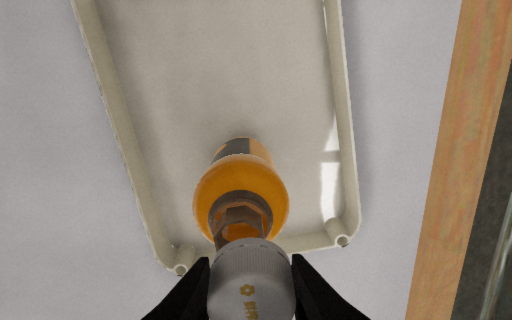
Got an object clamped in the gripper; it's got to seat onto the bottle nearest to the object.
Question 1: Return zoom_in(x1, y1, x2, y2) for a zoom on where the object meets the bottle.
zoom_in(180, 160, 340, 320)
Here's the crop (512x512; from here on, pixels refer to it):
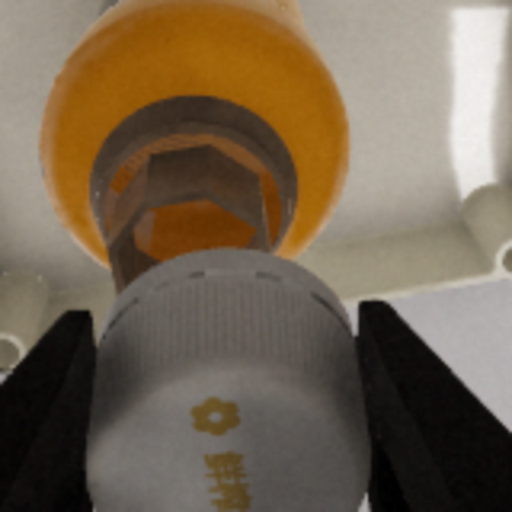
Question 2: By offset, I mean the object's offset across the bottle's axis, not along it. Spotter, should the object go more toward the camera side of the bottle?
No
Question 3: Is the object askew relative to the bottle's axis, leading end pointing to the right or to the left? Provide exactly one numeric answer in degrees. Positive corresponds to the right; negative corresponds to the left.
0
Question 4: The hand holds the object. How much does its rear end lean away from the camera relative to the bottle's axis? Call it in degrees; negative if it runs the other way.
7
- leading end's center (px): (226, 350)
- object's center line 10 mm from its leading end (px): (227, 415)
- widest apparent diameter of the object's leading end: 256 px
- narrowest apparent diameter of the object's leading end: 198 px
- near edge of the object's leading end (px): (228, 245)
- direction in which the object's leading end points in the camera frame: [-0.03, -0.39, 0.92]
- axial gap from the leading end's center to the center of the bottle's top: 28.1 mm
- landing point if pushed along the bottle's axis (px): (224, 233)
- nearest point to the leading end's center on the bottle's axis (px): (186, 389)
